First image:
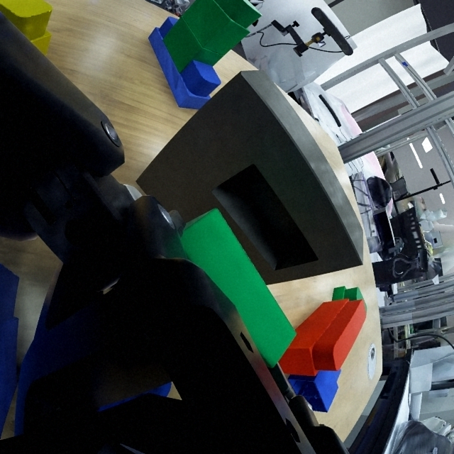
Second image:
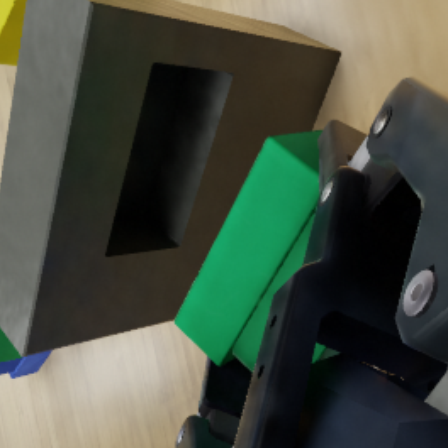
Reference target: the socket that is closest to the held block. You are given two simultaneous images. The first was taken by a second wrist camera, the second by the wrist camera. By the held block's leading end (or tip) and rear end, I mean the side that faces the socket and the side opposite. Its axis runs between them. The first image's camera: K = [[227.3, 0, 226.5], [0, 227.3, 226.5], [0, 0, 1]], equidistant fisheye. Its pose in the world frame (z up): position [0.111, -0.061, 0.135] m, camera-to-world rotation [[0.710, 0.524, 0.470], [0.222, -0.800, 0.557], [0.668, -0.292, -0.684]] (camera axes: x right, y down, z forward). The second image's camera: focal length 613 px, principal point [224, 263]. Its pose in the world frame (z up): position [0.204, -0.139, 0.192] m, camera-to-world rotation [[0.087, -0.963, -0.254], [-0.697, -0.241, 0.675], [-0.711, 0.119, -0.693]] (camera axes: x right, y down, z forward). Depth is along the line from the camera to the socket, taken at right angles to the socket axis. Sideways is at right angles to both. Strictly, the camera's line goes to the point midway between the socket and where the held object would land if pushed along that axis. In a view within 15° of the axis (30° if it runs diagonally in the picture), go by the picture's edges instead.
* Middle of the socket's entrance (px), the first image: [266, 225]
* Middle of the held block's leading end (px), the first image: [237, 281]
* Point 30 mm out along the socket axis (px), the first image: [245, 265]
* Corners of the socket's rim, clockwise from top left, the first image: [210, 190], [253, 163], [319, 259], [274, 270]
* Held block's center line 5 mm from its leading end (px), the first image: [230, 288]
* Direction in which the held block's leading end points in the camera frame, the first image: [0.63, -0.52, 0.58]
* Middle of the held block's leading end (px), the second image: [249, 228]
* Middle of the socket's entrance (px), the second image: [168, 166]
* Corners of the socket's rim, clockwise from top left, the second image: [152, 62], [234, 72], [180, 247], [104, 257]
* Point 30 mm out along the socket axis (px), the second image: [229, 212]
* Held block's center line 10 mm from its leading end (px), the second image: [275, 250]
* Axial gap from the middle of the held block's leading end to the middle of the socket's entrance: 39.5 mm
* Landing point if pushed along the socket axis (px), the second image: [166, 166]
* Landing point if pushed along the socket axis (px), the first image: [267, 225]

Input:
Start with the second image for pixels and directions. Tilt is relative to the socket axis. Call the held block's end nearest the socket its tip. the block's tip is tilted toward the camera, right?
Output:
yes

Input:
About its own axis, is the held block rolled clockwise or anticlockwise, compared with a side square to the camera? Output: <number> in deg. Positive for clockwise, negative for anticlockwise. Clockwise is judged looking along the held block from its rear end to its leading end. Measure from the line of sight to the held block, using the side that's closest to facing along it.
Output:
-31

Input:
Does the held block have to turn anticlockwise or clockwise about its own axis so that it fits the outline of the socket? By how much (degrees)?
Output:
0°

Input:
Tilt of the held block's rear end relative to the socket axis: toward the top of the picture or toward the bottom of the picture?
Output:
Down

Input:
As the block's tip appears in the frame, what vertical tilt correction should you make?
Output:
Tip tilted down
